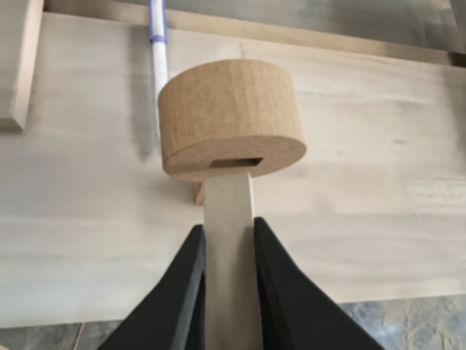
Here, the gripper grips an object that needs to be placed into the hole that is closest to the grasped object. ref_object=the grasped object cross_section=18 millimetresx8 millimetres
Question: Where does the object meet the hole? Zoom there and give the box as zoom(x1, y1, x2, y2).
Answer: zoom(70, 60, 360, 350)
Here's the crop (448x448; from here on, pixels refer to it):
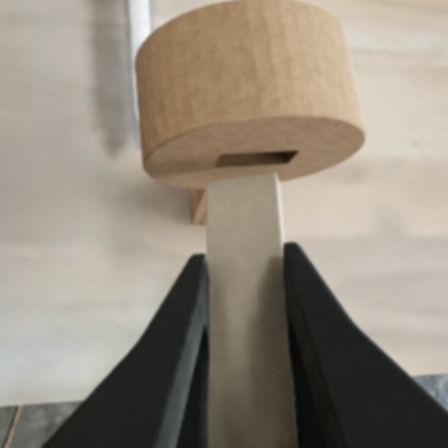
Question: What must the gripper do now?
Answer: Tilt the object's rear end 4° right and 16° away from the camera, pivoting on its leading end. Turn it 23° clockwise, as seen from its rear end. Move the object 0.0039 m right. Then guide it straight in.
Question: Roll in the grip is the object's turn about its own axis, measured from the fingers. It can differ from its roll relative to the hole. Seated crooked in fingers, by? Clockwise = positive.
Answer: -10°
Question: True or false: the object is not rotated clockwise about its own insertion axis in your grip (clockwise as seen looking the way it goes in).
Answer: True
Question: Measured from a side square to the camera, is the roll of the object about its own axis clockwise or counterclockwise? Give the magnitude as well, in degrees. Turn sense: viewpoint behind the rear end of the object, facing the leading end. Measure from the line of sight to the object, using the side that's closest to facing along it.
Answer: Counterclockwise, 10°
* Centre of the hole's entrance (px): [255, 159]
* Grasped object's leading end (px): [244, 184]
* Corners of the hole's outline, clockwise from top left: [220, 154], [299, 150], [287, 163], [213, 167]
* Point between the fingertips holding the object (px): [245, 268]
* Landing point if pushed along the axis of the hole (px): [241, 160]
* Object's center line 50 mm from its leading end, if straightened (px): [271, 390]
